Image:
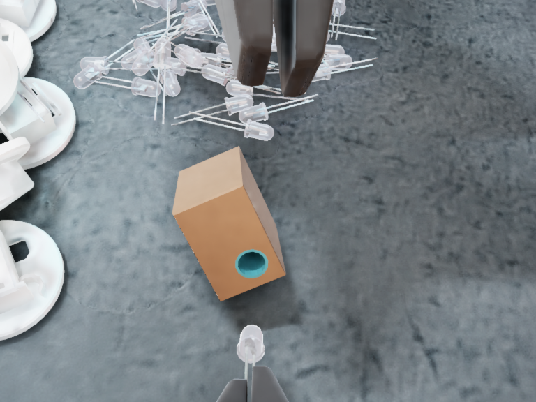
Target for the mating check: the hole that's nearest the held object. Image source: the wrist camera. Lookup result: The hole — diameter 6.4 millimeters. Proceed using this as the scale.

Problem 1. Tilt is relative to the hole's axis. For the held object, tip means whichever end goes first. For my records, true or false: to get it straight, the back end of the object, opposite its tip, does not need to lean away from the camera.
False

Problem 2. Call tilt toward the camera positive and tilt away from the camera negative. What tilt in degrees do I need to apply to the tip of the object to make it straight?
+9.2°

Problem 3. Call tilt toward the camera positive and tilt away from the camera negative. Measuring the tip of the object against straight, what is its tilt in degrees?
-9.2°

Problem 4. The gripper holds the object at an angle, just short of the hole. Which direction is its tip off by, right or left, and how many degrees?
Right, 4.3 degrees

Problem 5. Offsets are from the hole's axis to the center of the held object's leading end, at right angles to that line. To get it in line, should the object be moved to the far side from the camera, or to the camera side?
To the camera side, 9.6 mm.

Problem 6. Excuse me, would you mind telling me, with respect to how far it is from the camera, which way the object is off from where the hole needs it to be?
Too far from the camera

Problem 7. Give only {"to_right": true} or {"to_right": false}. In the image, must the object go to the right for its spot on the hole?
{"to_right": true}

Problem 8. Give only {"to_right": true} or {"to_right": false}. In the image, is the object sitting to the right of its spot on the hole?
{"to_right": false}

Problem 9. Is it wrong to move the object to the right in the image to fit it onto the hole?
No
